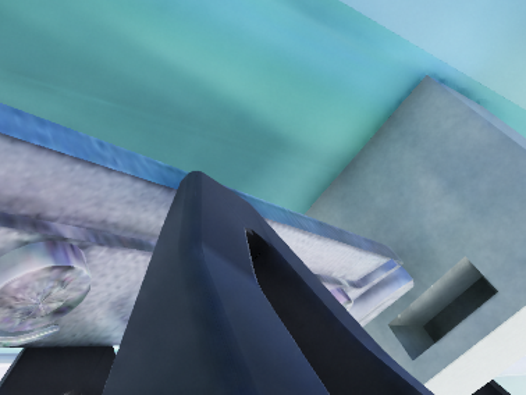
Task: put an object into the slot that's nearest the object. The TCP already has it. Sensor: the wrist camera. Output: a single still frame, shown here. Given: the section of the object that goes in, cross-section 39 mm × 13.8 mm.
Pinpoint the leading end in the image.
[360, 300]

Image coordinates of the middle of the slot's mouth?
[438, 309]

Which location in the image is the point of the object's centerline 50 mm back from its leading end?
[285, 291]

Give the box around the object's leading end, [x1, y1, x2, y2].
[308, 246, 413, 346]

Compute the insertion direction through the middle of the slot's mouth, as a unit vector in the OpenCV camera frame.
[0.81, 0.25, 0.54]

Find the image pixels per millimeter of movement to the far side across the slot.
2.9

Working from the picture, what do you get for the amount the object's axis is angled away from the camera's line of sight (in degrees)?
22 degrees

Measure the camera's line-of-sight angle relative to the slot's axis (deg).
28 degrees

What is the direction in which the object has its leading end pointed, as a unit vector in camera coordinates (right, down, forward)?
[0.65, 0.30, 0.70]

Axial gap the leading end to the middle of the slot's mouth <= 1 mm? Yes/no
No

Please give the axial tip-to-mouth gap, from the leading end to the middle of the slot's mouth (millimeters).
29.8 mm

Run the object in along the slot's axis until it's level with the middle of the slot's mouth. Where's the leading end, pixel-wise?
[409, 305]

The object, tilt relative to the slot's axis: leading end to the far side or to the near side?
Far side

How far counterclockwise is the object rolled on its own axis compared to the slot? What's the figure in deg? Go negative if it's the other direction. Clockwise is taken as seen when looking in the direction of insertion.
1

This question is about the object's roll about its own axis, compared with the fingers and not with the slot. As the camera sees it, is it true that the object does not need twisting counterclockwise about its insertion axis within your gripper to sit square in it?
Yes

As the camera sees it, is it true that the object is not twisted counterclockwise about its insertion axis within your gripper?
No

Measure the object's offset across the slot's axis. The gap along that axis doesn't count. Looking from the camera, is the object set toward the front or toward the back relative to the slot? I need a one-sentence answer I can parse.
It is set toward the back.

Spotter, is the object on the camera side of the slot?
No
